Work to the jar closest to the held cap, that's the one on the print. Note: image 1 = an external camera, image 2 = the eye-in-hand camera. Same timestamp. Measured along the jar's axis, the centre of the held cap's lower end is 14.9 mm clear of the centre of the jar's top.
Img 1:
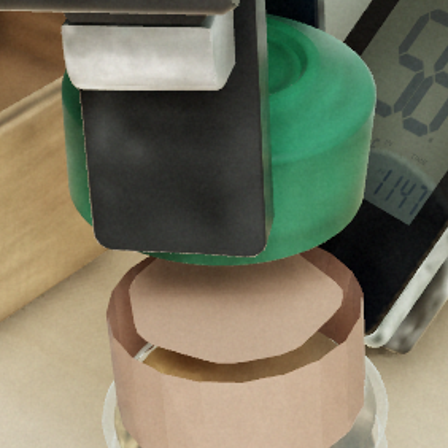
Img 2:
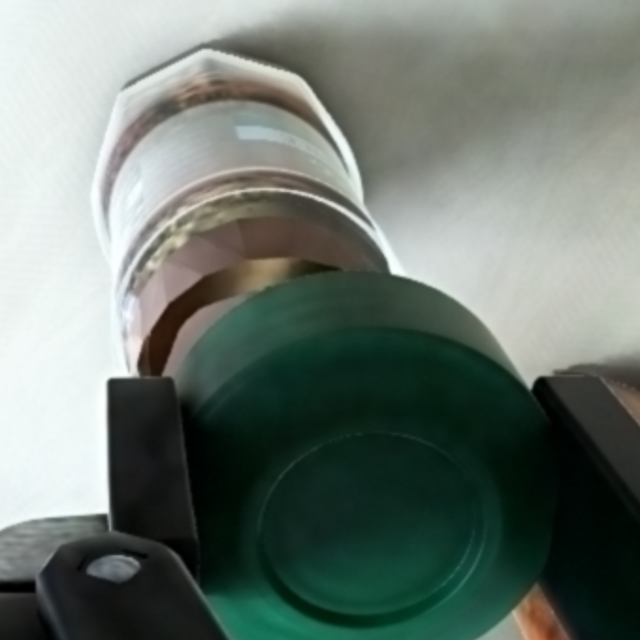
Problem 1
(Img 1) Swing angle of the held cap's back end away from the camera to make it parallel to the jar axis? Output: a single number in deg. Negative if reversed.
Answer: +0.5
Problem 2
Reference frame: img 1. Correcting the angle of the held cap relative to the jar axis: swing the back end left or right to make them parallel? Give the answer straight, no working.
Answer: Left
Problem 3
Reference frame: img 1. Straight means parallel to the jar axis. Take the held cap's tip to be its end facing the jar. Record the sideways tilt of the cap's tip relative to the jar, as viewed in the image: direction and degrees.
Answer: Left, 5.0°
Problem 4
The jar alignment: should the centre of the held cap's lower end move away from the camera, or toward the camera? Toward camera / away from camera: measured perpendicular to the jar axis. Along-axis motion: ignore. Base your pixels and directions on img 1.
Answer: Toward
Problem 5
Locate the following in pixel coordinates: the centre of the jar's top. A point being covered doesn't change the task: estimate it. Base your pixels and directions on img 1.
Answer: (231, 295)
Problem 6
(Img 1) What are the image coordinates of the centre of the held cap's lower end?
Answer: (216, 182)
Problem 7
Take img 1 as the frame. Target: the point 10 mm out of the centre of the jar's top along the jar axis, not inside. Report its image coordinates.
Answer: (227, 235)
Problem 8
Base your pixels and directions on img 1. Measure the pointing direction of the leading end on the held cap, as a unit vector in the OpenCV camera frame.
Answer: [-0.01, 0.82, 0.57]
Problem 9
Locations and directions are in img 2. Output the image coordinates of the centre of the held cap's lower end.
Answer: (340, 433)
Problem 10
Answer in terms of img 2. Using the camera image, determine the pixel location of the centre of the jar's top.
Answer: (276, 397)
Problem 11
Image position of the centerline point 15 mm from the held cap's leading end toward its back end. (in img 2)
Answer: (363, 508)
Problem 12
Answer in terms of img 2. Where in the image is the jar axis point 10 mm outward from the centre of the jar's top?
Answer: (285, 433)
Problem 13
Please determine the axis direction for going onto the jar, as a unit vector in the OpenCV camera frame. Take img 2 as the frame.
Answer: [-0.01, -0.27, 0.96]
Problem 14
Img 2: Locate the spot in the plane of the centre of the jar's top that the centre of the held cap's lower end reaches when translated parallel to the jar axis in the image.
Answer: (322, 380)
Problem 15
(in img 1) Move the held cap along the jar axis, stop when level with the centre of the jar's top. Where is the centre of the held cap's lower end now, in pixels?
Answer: (222, 272)
